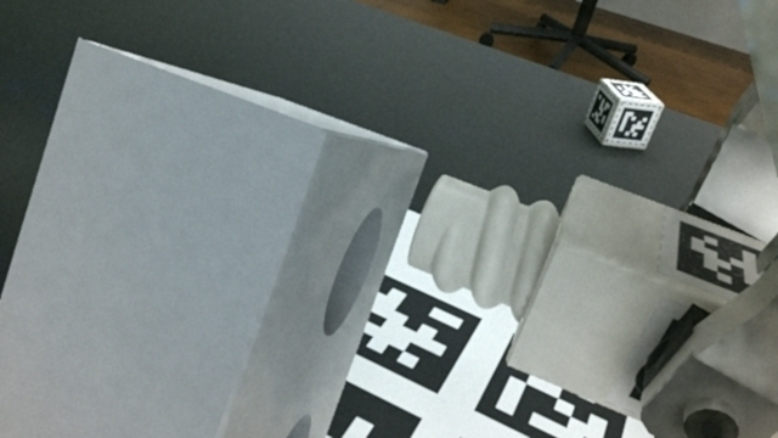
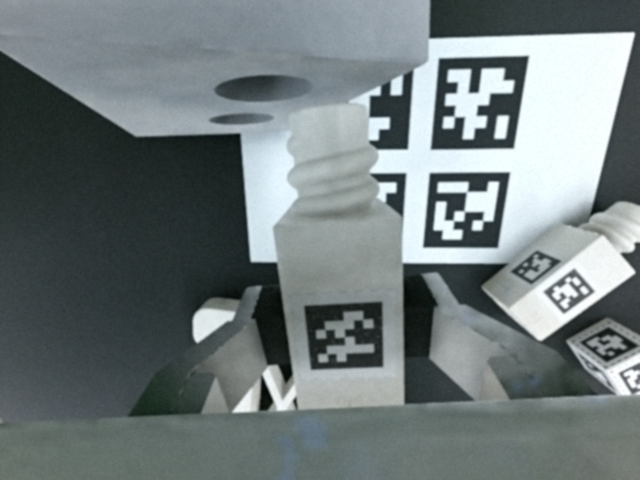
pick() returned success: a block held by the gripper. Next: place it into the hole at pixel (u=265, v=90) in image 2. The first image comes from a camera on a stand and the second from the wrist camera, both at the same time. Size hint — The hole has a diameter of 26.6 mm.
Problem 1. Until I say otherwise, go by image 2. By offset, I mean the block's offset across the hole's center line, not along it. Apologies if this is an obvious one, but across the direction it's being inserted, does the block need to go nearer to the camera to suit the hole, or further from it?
further
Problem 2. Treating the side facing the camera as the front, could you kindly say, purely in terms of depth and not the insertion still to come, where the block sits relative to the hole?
In front of it
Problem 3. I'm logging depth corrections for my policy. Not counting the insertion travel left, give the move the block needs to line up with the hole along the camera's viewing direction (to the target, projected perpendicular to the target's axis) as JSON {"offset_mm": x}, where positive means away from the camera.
{"offset_mm": 8.3}
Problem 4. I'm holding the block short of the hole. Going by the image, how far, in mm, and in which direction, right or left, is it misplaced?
15.8 mm, right
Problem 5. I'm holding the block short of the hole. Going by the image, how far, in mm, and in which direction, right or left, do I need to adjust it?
15.8 mm, left
